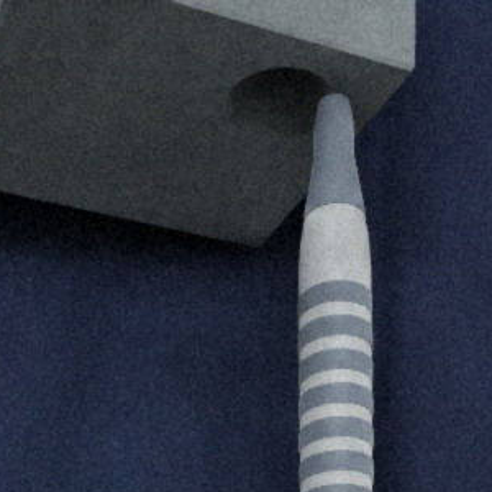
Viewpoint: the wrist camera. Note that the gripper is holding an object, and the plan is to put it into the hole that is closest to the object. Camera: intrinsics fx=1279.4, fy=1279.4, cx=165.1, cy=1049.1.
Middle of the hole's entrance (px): [279, 104]
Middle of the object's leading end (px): [333, 99]
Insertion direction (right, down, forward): [-0.01, -1.00, -0.08]
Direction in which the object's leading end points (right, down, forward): [-0.02, -1.00, -0.04]
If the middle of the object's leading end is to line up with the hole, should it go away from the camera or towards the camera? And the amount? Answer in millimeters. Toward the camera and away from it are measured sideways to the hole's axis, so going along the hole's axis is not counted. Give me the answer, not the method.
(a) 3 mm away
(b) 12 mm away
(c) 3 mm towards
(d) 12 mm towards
a
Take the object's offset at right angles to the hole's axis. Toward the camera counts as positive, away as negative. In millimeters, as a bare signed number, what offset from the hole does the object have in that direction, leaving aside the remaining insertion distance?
3
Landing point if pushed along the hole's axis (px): [333, 82]
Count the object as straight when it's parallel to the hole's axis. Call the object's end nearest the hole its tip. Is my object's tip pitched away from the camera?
Yes.
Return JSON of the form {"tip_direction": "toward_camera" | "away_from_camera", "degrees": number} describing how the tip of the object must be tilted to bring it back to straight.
{"tip_direction": "toward_camera", "degrees": 2}
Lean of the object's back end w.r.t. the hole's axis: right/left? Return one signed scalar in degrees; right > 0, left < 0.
1
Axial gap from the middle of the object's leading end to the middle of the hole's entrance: 2 mm
